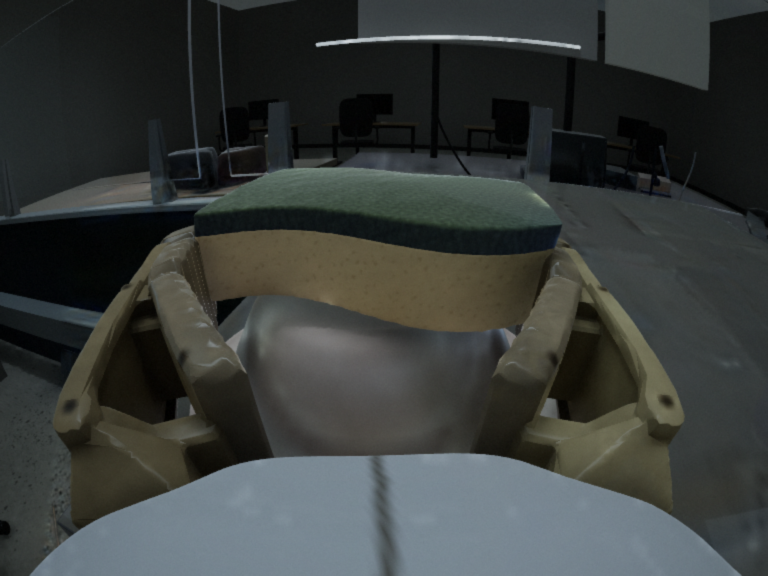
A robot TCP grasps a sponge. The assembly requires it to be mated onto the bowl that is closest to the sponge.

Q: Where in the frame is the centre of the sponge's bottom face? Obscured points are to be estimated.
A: [372, 269]
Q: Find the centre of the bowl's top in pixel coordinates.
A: [371, 281]
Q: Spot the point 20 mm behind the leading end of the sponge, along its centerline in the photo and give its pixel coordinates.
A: [371, 215]
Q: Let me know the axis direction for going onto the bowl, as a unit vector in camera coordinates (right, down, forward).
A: [0.00, 0.90, 0.44]
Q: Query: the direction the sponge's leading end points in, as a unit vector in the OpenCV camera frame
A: [-0.01, 0.90, 0.44]
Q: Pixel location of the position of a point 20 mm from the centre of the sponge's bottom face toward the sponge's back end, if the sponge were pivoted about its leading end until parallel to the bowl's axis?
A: [371, 216]
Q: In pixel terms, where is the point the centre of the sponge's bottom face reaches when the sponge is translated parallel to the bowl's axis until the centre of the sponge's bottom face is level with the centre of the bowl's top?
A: [372, 274]
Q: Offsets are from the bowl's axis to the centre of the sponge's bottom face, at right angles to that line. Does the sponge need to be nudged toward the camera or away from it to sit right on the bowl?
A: Toward it
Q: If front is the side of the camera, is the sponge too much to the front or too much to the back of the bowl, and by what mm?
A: Too much to the back, 5.6 mm.
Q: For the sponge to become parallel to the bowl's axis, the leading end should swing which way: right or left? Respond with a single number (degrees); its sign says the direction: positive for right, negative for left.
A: 0
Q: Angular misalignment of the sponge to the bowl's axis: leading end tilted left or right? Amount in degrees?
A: 0 degrees
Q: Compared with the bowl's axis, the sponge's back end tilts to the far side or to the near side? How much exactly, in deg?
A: 0 degrees
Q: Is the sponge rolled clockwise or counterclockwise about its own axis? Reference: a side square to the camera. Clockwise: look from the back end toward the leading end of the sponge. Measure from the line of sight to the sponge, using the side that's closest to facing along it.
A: clockwise
